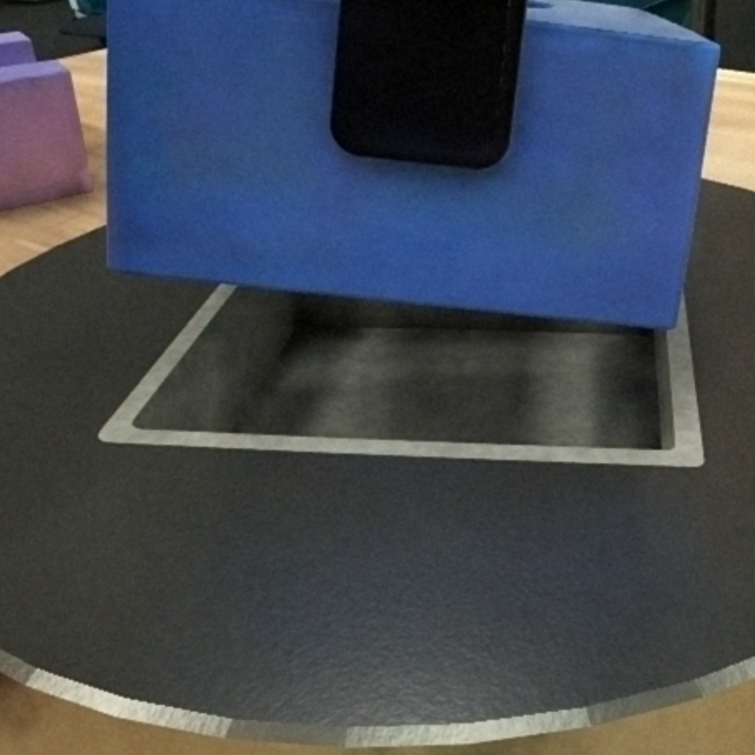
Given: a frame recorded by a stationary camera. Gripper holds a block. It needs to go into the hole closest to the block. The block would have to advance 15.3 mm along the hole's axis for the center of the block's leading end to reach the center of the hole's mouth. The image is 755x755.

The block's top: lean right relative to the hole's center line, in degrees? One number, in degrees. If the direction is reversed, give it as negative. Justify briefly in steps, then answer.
Lower end at [410, 227]
10 mm back along its center line: [416, 168]
If it were straight, that would be at [406, 170]
The difference has a component of 9.3 px right
At about 6.18 px/mm, that's 9.3 / 6.18 = 1.5 mm
Its top leans asin(1.5 / 10) = 9° that way, so its lower end points left
Answer: 9

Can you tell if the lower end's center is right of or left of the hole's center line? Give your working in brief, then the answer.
Lower end at [410, 227], hole at [436, 314]
Gap along the axis ≈ 15.3 mm
Pushed straight in, it lands at [416, 310]
Its miss has a component of 19.6 px left
Scale that way ≈ 5.87 px/mm
Offset = 19.6 / 5.87 = 3.3 mm
Answer: Left

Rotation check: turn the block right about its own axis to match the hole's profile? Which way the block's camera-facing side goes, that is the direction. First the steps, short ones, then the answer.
Across its lower end, its midline runs from [180, 203] to [637, 251]
Matched to the hole, that would run from [189, 197] to [640, 258]
So it's rolled about 7° right
Answer: No

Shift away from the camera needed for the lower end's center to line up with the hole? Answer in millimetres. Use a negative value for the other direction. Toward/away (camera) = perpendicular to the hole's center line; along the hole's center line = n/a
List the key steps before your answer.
Lower end at [410, 227], hole at [436, 314]
Gap along the axis ≈ 15.3 mm
Pushed straight in, it lands at [416, 310]
Its miss has a component of 5.0 px farther from the camera
Scale that way ≈ 2.6 px/mm
Offset = 5.0 / 2.6 = 1.9 mm
Answer: -1.9

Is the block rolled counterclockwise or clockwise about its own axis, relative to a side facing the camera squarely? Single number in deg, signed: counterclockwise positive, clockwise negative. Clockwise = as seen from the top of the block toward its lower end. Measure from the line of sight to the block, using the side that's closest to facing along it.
-3

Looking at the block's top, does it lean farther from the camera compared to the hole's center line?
Yes

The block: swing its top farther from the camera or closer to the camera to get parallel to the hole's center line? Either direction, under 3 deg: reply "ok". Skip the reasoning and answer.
Closer

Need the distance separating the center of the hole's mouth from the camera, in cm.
17.7 cm

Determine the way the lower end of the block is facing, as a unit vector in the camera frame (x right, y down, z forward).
[-0.11, 0.95, 0.29]
